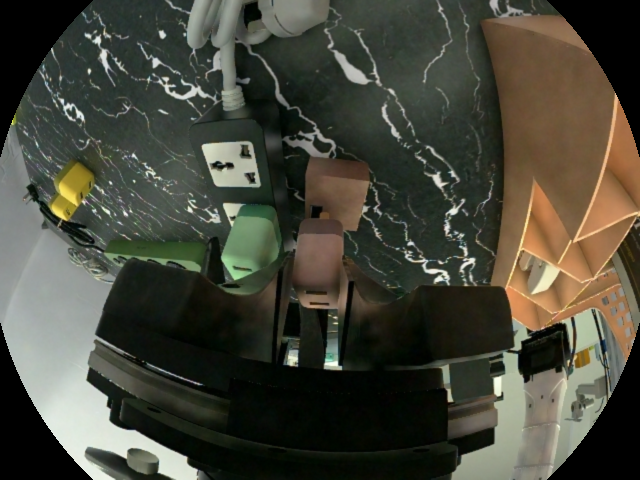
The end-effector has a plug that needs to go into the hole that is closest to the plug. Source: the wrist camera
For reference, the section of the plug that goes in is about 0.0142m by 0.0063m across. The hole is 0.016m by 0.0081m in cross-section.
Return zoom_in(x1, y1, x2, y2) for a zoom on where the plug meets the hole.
zoom_in(280, 170, 380, 270)
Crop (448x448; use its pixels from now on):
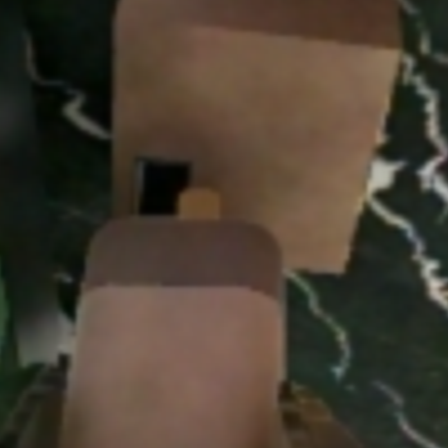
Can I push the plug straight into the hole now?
Not yet. Roll the plug 8° clockwise, as seen from its rear end. Move the plug 7.3 mm left. Then guide it straight in.
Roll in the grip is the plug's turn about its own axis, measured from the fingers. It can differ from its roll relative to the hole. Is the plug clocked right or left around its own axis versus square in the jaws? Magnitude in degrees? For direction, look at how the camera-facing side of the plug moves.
left, 6°
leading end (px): (203, 218)
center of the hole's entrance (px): (160, 199)
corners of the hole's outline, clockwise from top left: (136, 161), (188, 167), (182, 234), (134, 228)
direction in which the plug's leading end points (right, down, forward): [0.09, -0.81, 0.58]
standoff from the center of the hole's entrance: 3.0 mm
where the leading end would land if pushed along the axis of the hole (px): (204, 204)
